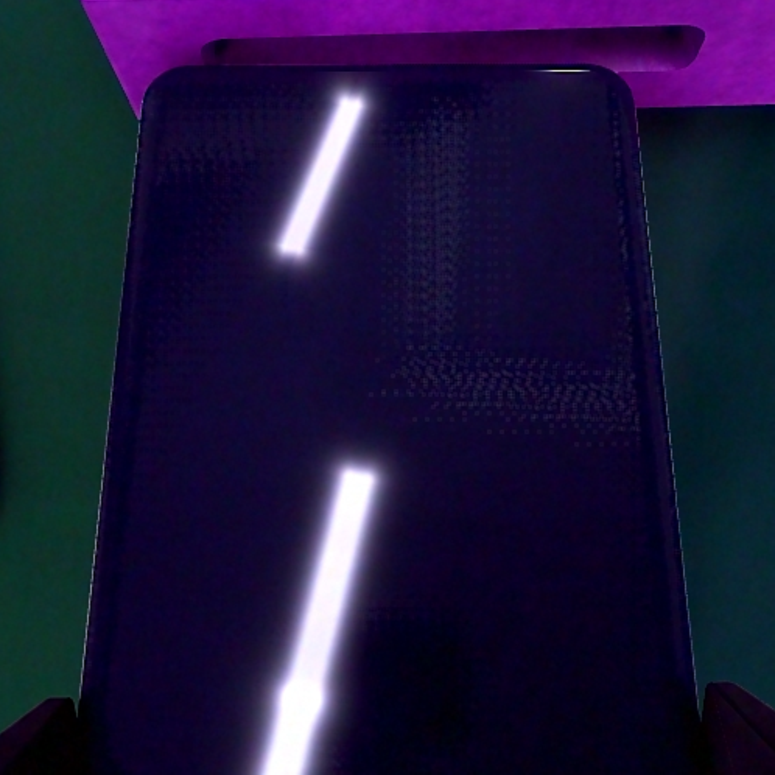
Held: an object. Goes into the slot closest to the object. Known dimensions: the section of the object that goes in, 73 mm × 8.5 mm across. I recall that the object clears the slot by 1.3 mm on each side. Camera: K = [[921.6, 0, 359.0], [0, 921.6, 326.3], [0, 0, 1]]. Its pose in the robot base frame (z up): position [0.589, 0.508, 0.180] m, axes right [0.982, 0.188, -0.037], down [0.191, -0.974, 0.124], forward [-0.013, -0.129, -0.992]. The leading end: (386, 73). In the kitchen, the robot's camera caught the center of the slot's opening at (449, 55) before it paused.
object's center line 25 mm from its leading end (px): (386, 222)
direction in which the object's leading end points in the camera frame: [0.01, -0.94, 0.34]
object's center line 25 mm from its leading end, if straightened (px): (388, 221)
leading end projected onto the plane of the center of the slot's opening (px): (386, 58)
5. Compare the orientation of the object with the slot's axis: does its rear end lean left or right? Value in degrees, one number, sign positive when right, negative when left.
-1
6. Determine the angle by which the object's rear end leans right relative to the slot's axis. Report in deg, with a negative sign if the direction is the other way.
-1
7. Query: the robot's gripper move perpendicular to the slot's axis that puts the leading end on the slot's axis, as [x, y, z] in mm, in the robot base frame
[9.4, 2.2, 0.3]
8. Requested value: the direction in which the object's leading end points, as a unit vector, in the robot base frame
[-0.17, 0.88, -0.45]
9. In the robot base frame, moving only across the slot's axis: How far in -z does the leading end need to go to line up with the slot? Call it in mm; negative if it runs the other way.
-0.3
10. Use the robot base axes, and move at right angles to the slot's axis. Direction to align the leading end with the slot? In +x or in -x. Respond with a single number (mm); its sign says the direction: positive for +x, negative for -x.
9.4
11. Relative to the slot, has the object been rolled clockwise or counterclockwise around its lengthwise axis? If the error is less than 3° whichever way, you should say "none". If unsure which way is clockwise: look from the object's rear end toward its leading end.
none
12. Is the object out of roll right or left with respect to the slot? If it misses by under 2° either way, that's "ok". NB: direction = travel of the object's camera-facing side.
ok
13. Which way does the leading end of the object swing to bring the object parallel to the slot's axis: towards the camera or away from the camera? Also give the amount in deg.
0°
